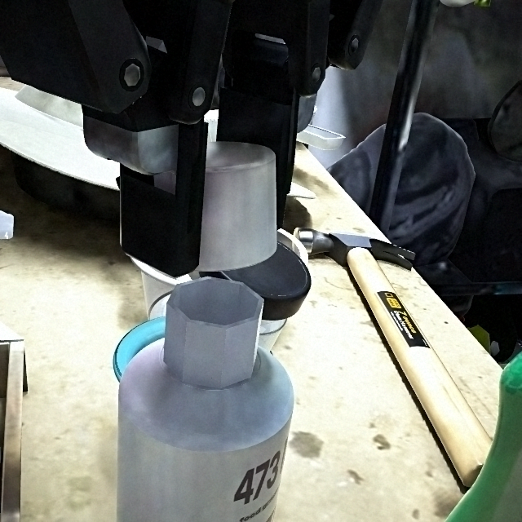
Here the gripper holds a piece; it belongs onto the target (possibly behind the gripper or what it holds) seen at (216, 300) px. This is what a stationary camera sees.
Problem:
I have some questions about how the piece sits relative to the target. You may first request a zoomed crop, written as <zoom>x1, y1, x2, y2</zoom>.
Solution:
<zoom>60, 160, 370, 470</zoom>
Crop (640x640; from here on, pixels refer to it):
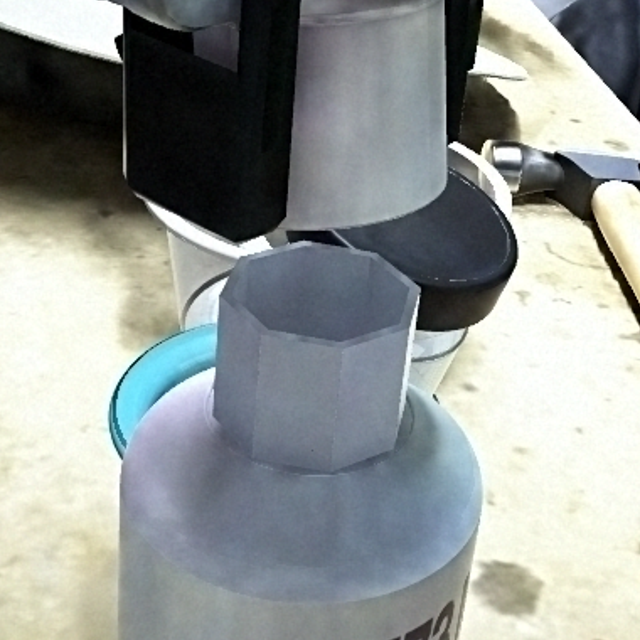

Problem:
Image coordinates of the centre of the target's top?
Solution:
[322, 290]

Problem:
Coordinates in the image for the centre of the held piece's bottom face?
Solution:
[321, 184]

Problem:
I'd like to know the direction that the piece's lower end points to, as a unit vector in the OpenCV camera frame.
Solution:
[0.02, 0.93, 0.36]

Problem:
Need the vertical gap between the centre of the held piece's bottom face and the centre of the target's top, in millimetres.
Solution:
14.9 mm

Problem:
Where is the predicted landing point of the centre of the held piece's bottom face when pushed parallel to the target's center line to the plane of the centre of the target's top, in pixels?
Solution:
[311, 283]

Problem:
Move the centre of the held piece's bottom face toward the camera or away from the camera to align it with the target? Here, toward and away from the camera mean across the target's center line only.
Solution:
toward

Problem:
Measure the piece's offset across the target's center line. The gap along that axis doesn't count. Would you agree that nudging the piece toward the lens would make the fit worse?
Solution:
No

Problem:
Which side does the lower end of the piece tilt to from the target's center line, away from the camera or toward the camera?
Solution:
toward

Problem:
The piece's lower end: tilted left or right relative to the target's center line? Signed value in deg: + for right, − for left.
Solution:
8

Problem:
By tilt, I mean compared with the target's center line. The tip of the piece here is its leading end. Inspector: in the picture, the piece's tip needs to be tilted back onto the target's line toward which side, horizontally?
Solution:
Left

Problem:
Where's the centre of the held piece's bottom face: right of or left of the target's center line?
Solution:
left

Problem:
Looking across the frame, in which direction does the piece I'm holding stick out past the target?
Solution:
To the left.
